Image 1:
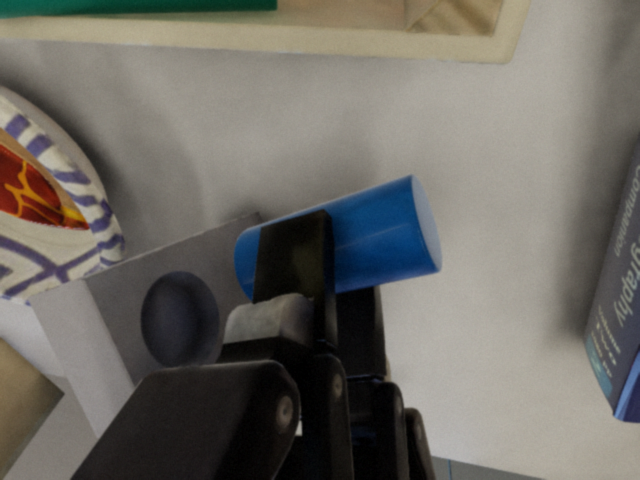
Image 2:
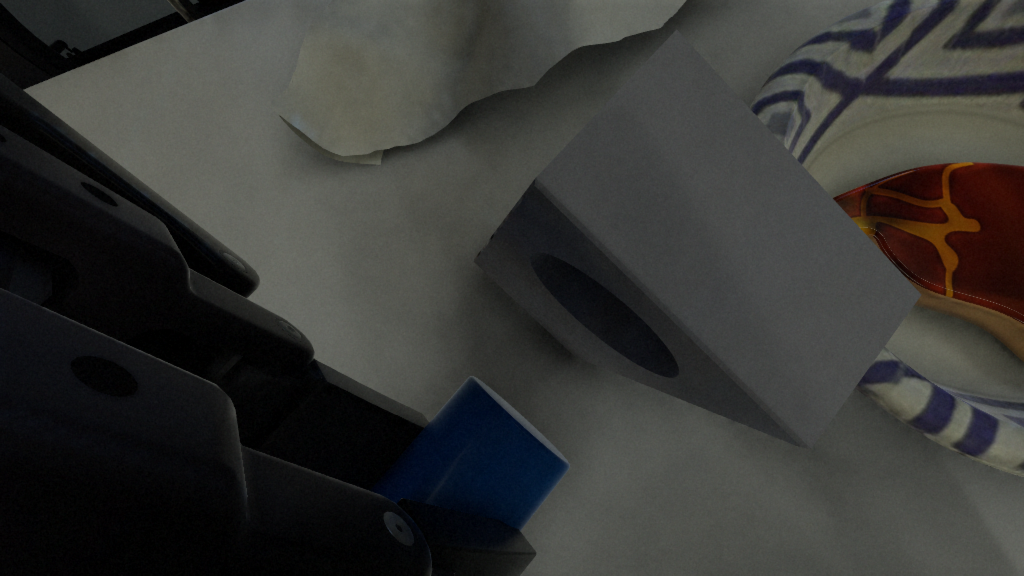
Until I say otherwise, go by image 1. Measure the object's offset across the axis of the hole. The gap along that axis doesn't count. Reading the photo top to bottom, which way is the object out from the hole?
Toward the top

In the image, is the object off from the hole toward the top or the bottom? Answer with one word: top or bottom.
top

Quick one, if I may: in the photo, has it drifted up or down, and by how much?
Up, 11.5 mm

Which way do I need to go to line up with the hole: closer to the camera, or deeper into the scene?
Closer to the camera.

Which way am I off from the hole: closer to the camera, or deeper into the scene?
Deeper into the scene.

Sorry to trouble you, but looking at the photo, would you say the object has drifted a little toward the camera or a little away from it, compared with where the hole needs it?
away
